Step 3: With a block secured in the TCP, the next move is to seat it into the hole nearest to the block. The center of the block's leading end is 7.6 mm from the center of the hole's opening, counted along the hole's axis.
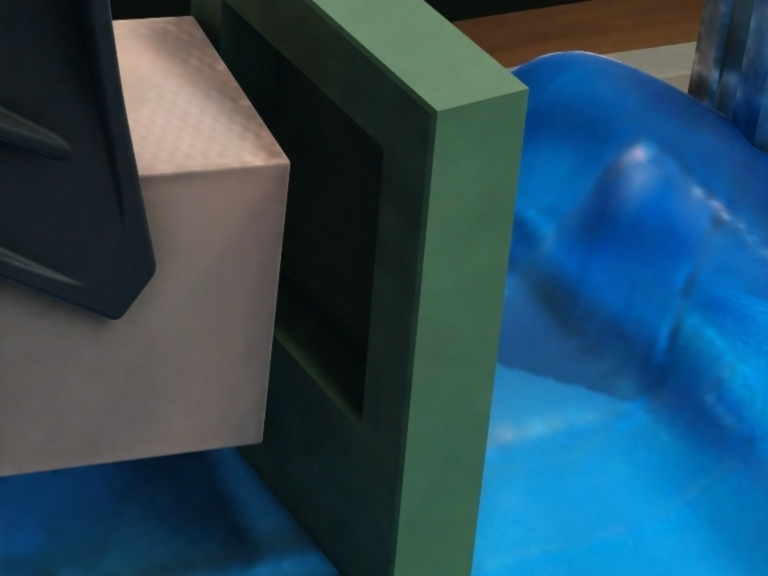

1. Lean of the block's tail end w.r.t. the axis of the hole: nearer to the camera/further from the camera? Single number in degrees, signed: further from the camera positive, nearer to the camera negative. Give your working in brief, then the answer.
Leading end at (227, 225)
10 mm back along its center line: (176, 230)
If it were straight, that would be at (179, 238)
The difference has a component of 2.3 px further from the camera
At about 2.07 px/mm, that's 2.3 / 2.07 = 1.1 mm
Its tail end leans asin(1.1 / 10) = 6° that way, so its leading end points nearer to the camera
Answer: 6
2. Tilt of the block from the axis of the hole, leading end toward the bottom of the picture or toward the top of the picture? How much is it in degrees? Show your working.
Leading end at (227, 225)
10 mm back along its center line: (176, 230)
If it were straight, that would be at (179, 238)
The difference has a component of 8.2 px toward the top of the picture
At about 5.38 px/mm, that's 8.2 / 5.38 = 1.5 mm
Its tail end leans asin(1.5 / 10) = 9° that way, so its leading end points toward the bottom of the picture
Answer: 9° down
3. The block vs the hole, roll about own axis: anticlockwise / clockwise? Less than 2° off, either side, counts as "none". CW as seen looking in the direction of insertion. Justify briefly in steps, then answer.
Across its leading end, its midline runs from (216, 358) to (239, 83)
Matched to the hole, that would run from (215, 356) to (241, 85)
So it's rolled about 1° anticlockwise
Answer: none
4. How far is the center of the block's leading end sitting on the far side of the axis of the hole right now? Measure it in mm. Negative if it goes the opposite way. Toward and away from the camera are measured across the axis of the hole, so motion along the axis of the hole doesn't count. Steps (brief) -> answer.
Leading end at (227, 225), hole at (290, 212)
Gap along the axis ≈ 7.6 mm
Pushed straight in, it lands at (263, 216)
Its miss has a component of 27.6 px further from the camera
Scale that way ≈ 2.26 px/mm
Offset = 27.6 / 2.26 = 12.2 mm
Answer: 12.2
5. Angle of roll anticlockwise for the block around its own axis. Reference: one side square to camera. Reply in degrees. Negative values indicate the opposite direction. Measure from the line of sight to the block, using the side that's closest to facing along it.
-32
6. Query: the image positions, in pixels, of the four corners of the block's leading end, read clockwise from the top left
(193, 13), (291, 161), (262, 444), (173, 279)
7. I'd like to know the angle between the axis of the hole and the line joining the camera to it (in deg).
65
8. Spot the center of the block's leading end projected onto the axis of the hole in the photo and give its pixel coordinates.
(254, 222)
